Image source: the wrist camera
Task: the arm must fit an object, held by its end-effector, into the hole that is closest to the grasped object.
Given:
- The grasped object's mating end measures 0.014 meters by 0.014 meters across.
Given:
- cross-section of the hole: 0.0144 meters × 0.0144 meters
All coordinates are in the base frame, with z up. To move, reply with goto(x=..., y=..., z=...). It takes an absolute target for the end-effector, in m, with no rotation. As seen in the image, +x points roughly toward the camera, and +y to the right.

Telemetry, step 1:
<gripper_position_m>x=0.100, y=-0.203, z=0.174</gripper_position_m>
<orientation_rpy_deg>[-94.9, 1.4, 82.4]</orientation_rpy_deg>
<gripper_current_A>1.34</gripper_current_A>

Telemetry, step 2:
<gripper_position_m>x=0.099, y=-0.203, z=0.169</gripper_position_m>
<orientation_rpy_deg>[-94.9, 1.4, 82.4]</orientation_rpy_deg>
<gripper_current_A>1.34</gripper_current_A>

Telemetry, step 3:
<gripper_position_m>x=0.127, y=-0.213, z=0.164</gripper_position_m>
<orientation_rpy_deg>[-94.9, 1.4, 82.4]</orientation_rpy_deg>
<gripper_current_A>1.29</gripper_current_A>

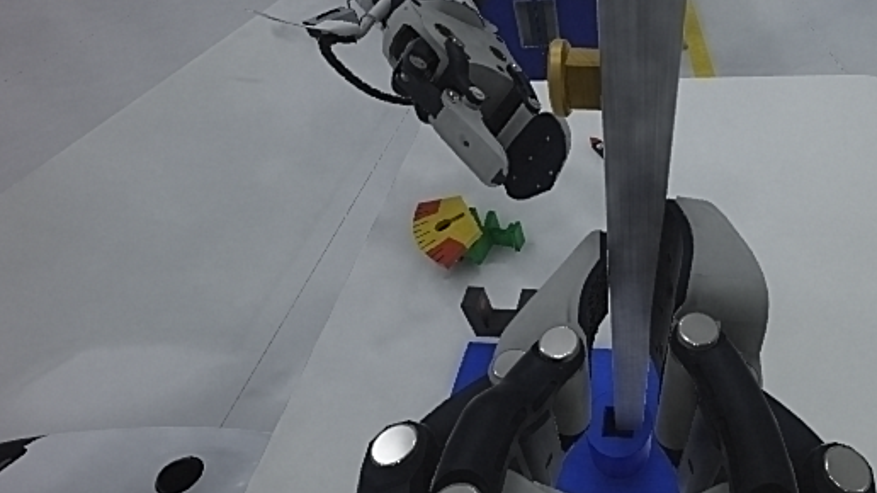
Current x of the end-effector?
0.127
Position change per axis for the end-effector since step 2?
x=0.028, y=-0.010, z=-0.005
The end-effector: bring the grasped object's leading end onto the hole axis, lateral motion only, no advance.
goto(x=0.129, y=-0.219, z=0.164)
